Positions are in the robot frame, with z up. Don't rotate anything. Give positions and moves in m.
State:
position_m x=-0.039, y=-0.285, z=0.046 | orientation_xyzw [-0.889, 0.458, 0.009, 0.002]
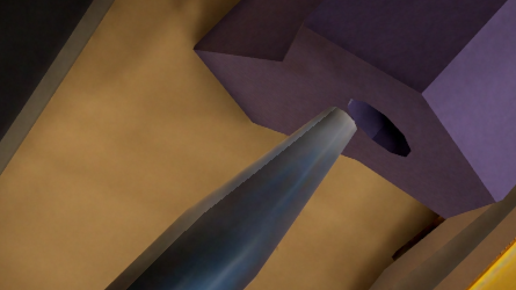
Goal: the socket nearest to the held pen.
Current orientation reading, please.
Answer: [-0.889, 0.458, 0.009, 0.002]
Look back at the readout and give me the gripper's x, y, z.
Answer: x=-0.039, y=-0.285, z=0.046
